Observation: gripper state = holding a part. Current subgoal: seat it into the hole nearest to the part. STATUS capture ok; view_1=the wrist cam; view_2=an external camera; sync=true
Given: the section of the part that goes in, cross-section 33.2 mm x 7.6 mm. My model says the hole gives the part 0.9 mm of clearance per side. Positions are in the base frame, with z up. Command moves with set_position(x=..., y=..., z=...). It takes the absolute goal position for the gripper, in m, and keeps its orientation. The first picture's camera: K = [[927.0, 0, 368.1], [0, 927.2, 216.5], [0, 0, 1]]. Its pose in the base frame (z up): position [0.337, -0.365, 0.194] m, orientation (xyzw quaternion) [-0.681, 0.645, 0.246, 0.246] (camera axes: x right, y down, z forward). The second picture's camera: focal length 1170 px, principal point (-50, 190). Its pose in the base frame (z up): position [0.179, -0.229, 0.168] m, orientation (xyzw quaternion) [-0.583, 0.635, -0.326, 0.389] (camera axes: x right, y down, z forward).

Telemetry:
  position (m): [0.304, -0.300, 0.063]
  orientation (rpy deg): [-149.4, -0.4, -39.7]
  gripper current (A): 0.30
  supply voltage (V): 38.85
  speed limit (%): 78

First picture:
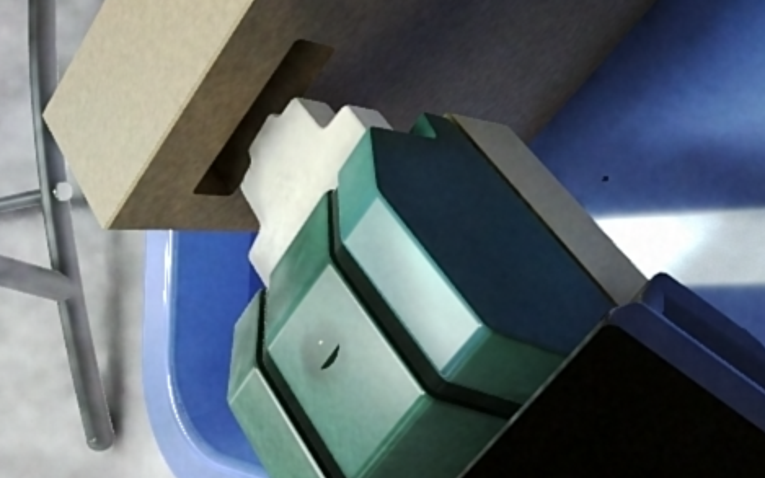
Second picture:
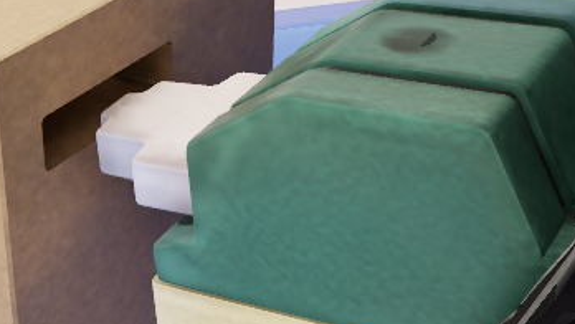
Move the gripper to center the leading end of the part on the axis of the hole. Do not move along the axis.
set_position(x=0.305, y=-0.301, z=0.066)
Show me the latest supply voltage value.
38.85 V
